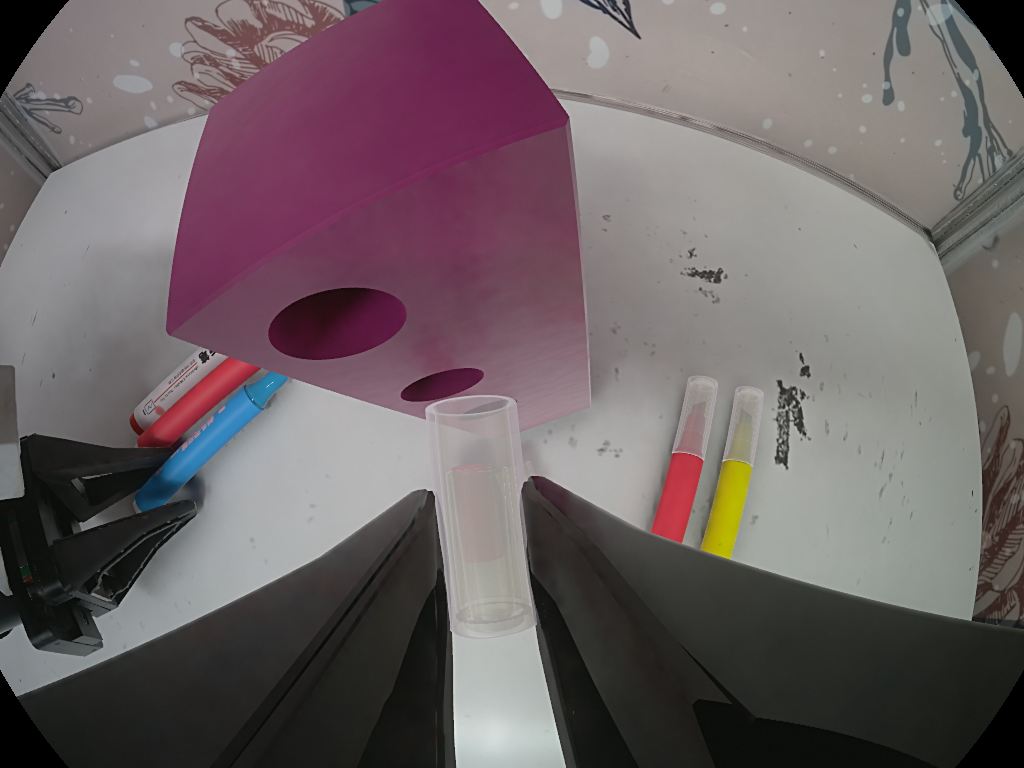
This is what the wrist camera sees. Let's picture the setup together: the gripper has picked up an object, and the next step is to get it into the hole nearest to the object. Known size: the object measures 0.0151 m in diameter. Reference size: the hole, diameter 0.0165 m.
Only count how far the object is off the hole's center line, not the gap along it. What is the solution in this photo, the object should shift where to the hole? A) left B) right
A

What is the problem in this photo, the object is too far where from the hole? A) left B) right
B

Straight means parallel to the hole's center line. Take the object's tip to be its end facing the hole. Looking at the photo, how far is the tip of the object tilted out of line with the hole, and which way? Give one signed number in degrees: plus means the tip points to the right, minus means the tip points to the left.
11°

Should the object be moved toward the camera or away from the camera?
away from the camera
